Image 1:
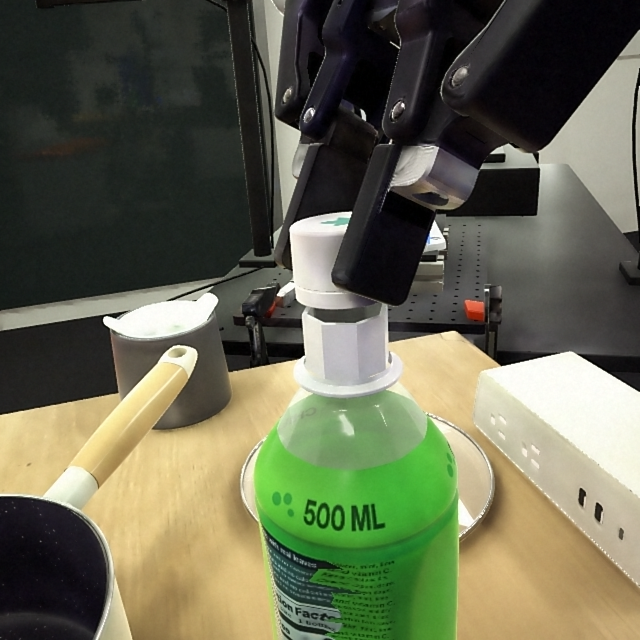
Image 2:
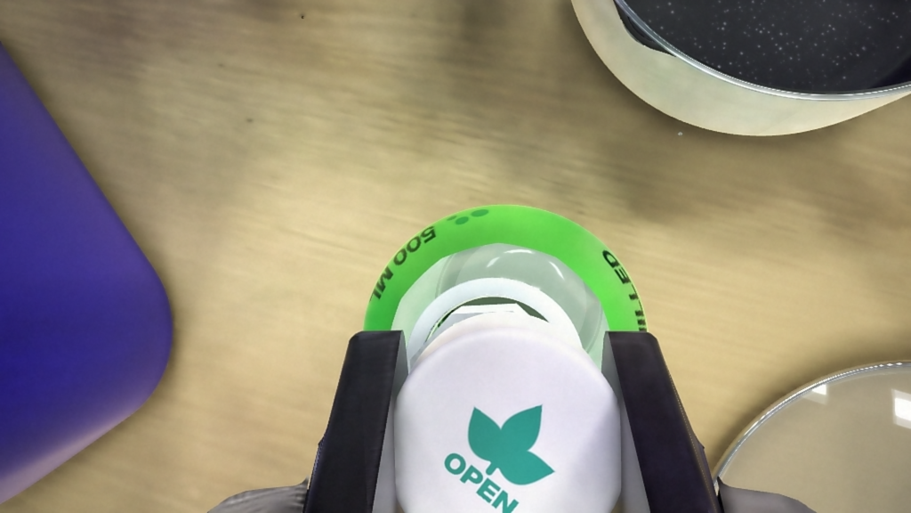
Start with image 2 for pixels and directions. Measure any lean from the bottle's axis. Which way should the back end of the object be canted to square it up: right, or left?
It should be canted left.
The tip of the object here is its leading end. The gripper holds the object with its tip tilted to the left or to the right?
The tip is tilted to the left.
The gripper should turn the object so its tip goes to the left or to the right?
So the tip goes to the right.
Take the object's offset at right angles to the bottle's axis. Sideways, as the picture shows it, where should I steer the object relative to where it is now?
Further left
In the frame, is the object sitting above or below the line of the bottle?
Below
